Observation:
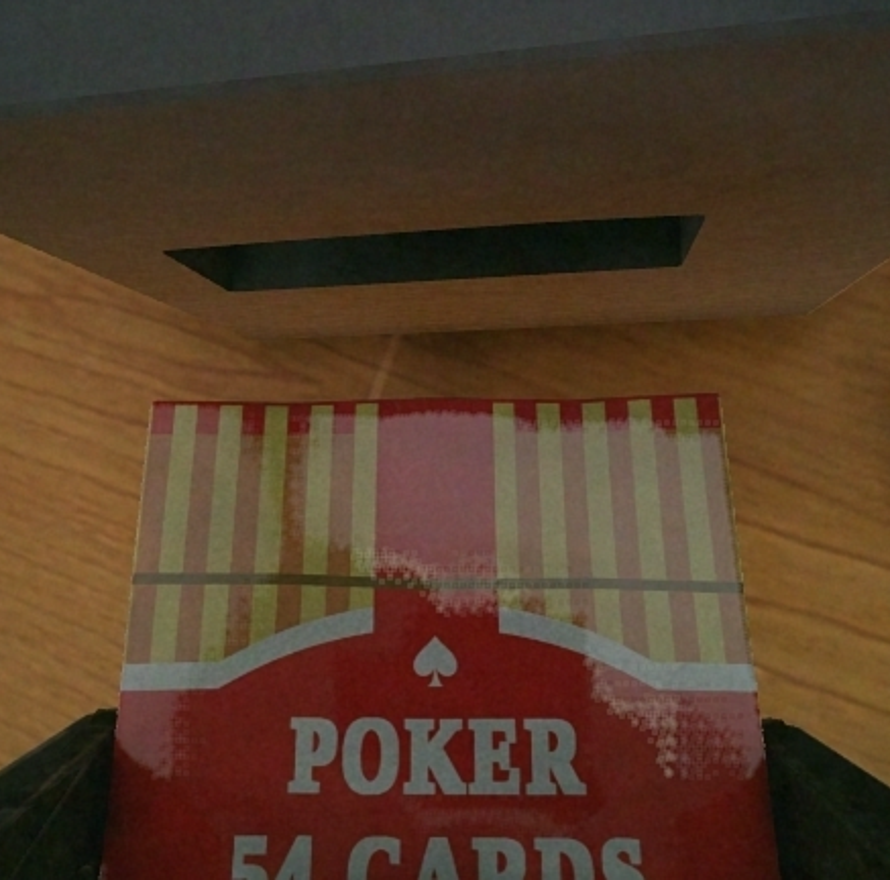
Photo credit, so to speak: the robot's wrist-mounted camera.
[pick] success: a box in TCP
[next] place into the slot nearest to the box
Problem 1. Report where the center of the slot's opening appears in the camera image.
[430, 258]
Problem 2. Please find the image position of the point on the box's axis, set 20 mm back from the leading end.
[434, 581]
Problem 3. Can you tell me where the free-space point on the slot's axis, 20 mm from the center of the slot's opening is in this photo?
[432, 402]
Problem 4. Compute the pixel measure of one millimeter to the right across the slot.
7.2
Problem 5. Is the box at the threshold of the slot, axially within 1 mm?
no
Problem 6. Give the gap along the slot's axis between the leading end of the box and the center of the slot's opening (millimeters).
23
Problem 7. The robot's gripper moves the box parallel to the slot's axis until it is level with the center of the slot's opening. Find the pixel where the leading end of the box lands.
[431, 238]
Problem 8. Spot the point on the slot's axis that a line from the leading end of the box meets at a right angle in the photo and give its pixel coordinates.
[432, 426]
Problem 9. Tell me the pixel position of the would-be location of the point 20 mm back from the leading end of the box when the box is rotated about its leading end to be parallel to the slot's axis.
[435, 581]
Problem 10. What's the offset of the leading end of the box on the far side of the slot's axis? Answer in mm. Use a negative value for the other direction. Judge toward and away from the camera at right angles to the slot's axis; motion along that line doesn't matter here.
-9
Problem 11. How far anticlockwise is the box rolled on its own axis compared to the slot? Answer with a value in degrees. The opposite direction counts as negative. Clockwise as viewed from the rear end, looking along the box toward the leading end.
-9
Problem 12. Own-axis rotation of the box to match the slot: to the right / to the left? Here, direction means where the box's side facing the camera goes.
left
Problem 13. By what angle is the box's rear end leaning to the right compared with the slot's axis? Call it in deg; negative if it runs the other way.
0
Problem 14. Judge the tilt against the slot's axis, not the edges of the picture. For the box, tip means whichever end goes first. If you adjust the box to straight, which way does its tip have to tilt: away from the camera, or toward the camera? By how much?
Toward the camera, 15 degrees
